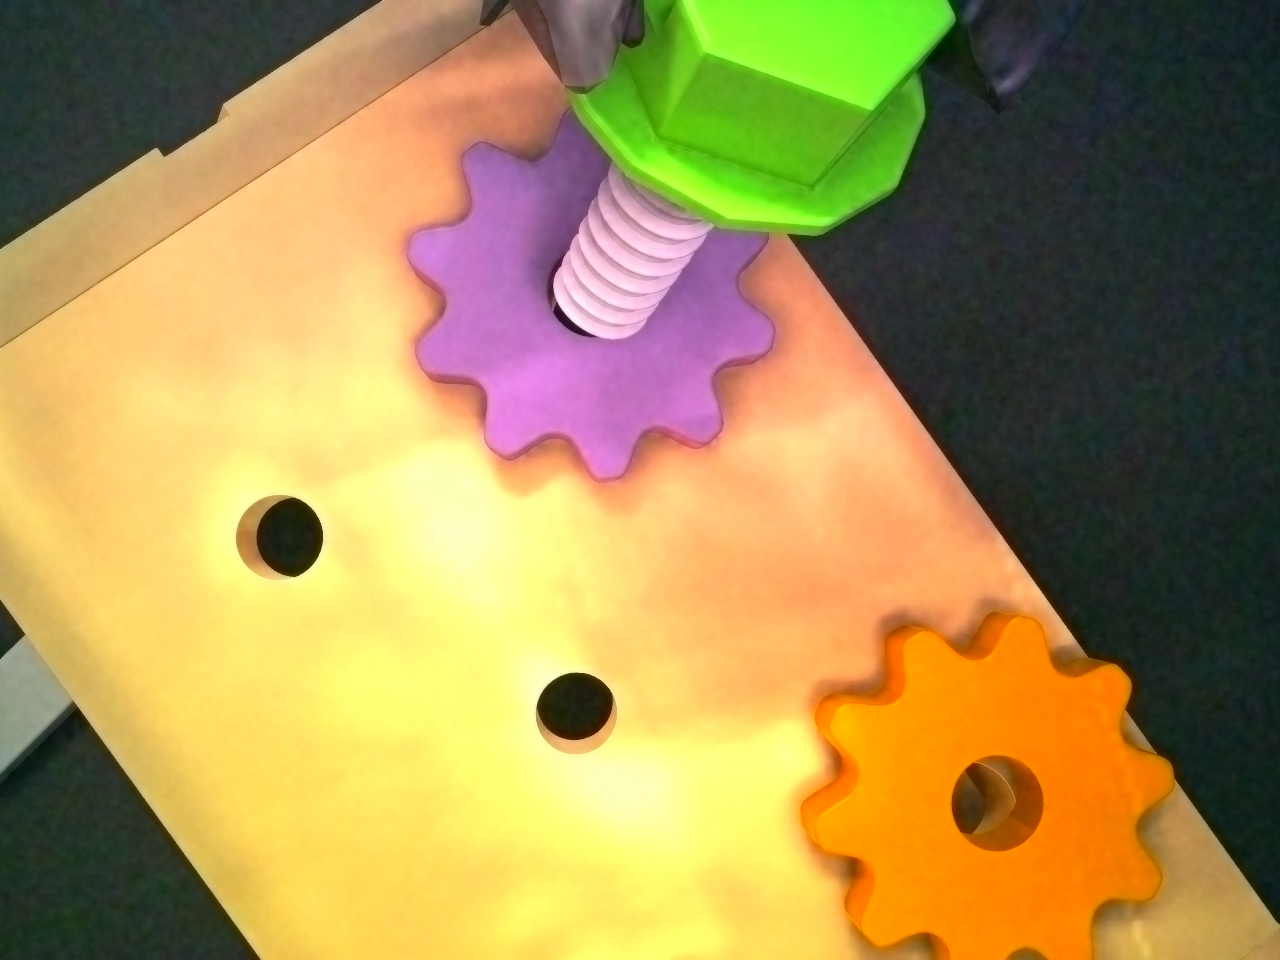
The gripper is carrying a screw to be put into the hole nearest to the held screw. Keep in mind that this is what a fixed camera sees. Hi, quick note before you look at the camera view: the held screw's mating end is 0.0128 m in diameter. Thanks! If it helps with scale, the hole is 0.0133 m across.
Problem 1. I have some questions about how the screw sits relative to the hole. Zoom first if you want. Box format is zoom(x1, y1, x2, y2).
zoom(390, 0, 890, 500)
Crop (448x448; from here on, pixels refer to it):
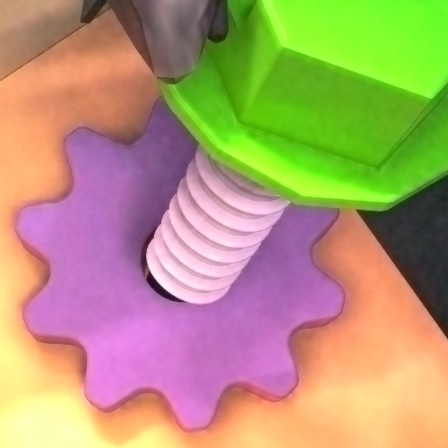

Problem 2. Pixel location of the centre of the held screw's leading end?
(181, 268)

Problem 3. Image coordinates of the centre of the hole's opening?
(183, 260)

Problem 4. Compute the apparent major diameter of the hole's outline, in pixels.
84

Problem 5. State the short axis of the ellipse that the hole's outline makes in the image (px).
82

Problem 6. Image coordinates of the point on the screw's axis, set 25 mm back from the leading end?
(238, 172)

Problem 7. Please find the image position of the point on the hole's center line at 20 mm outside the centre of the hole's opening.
(189, 229)

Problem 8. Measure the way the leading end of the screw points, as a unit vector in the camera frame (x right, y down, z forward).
[-0.31, 0.31, 0.90]

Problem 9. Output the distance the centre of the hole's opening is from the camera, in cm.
16.2 cm

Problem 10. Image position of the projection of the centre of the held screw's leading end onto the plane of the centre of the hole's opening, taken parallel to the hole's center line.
(177, 293)

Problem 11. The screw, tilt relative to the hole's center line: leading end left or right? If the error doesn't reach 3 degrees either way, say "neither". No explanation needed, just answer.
left

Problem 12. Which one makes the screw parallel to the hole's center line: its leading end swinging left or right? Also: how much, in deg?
13.5 degrees right

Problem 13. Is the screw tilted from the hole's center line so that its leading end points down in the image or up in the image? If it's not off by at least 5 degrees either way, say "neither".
down

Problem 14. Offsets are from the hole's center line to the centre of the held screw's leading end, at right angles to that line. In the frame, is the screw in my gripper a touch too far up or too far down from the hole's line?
down

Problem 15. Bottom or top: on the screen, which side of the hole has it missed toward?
bottom
